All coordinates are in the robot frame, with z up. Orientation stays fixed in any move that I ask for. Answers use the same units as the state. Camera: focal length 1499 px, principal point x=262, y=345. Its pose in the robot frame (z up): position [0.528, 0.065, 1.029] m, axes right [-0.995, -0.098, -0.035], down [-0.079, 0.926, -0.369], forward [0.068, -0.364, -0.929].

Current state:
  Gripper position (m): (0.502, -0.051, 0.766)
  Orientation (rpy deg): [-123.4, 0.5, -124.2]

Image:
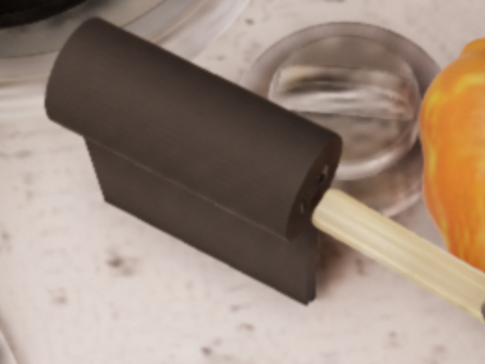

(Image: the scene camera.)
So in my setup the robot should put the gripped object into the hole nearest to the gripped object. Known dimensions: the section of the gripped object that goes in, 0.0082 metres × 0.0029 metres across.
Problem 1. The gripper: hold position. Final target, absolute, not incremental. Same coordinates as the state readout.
(0.502, -0.051, 0.766)
